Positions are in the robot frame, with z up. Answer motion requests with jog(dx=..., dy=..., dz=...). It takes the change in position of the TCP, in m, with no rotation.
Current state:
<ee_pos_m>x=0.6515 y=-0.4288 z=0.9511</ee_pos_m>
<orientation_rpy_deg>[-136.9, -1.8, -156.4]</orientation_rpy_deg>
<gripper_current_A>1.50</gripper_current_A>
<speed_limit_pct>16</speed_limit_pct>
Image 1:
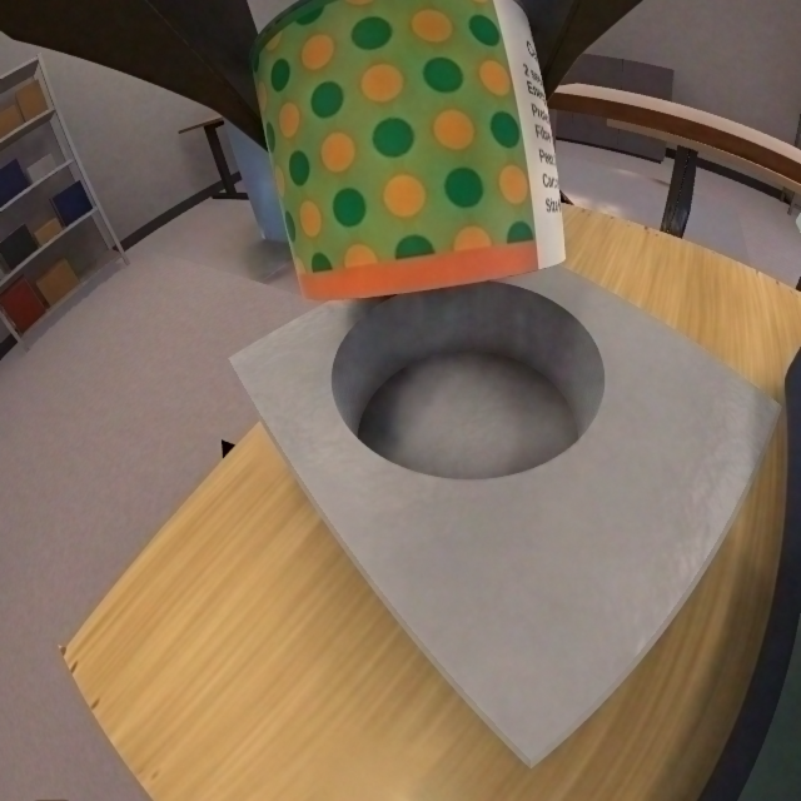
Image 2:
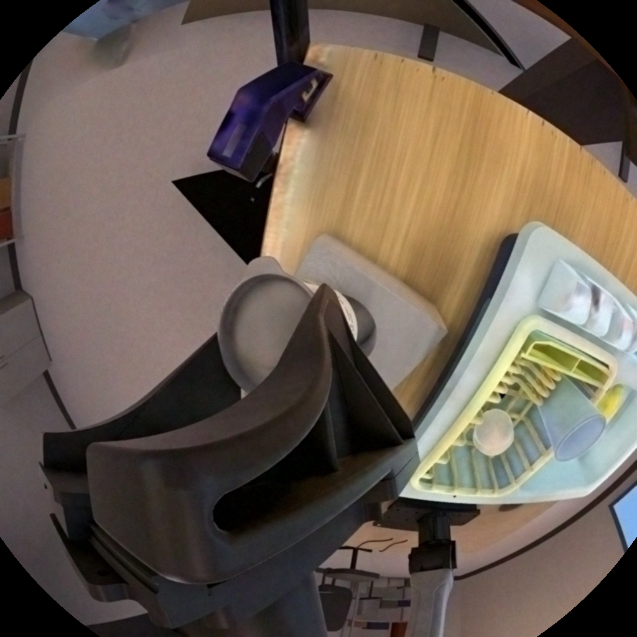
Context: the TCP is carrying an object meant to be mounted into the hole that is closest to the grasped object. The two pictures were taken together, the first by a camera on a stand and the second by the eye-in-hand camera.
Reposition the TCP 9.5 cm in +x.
jog(dx=0.0950, dy=0.0000, dz=0.0000)
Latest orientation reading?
[-136.9, -1.8, -156.4]
